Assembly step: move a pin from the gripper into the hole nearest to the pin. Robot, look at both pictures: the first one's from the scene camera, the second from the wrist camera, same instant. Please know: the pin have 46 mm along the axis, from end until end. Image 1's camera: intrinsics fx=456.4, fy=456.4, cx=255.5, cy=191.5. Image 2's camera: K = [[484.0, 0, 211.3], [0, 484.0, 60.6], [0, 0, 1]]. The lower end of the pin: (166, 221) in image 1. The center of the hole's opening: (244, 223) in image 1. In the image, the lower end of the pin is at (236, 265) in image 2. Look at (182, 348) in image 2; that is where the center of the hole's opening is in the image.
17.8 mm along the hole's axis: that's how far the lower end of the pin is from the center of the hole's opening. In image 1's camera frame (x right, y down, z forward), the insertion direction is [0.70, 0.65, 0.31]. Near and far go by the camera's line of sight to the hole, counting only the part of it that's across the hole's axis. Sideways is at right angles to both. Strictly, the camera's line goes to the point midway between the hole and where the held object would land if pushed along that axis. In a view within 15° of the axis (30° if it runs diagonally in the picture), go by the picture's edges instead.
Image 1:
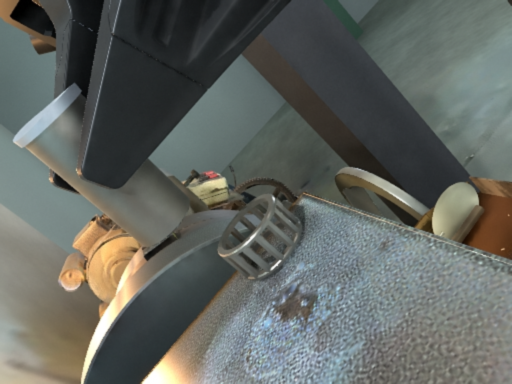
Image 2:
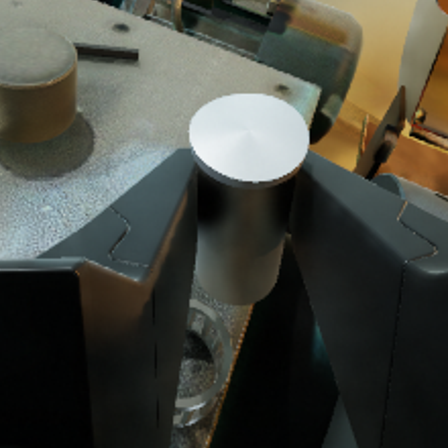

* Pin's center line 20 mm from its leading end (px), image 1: (117, 177)
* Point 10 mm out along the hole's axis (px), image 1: (221, 202)
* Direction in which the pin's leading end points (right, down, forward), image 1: [0.61, 0.66, 0.45]
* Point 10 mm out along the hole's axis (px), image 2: (189, 330)
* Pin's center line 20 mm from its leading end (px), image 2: (241, 215)
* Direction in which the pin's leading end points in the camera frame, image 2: [-0.02, 0.79, 0.61]
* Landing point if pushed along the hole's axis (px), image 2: (222, 299)
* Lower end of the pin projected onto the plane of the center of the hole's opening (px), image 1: (209, 257)

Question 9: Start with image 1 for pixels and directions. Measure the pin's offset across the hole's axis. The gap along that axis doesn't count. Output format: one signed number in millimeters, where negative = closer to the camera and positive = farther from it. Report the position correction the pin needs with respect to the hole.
-5.0

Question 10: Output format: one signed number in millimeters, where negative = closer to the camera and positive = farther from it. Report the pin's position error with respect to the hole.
5.0

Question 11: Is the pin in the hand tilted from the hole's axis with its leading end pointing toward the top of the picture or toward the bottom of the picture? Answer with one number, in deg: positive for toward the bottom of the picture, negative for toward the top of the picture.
3

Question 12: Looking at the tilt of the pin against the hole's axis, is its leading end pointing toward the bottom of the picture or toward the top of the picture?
Down

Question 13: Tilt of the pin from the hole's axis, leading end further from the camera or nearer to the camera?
Further

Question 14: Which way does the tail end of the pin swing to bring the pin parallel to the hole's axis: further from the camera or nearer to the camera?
Further

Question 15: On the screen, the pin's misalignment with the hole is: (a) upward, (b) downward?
(b) downward

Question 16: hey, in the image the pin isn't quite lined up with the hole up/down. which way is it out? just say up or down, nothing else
down
